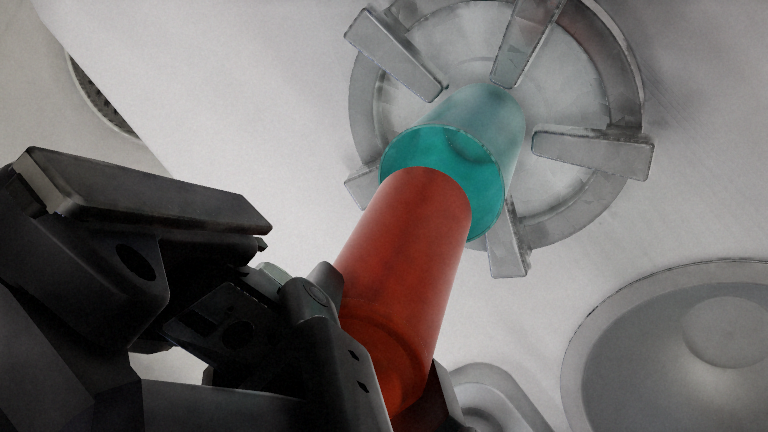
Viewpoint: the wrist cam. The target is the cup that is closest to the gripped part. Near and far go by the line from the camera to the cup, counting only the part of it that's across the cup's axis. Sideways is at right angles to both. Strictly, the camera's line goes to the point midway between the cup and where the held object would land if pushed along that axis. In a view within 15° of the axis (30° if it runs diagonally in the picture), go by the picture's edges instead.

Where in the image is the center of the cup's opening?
(439, 186)

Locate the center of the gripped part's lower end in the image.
(422, 212)

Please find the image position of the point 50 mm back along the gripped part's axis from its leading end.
(388, 290)

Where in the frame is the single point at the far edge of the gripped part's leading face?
(397, 247)

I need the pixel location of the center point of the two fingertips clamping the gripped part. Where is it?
(360, 341)

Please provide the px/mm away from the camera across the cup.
2.4

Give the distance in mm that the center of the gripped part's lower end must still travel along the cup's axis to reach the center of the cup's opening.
14.6 mm

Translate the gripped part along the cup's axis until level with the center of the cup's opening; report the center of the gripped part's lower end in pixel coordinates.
(434, 194)

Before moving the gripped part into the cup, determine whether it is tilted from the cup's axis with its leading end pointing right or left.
left

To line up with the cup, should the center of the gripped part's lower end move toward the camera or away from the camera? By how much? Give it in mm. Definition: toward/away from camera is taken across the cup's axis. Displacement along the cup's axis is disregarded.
toward, 3.8 mm

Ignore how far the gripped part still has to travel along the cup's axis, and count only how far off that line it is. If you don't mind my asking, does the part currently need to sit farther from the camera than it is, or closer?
closer

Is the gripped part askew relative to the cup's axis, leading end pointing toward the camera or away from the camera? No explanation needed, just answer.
away

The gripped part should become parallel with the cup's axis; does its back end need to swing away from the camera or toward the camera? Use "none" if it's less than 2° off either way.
away
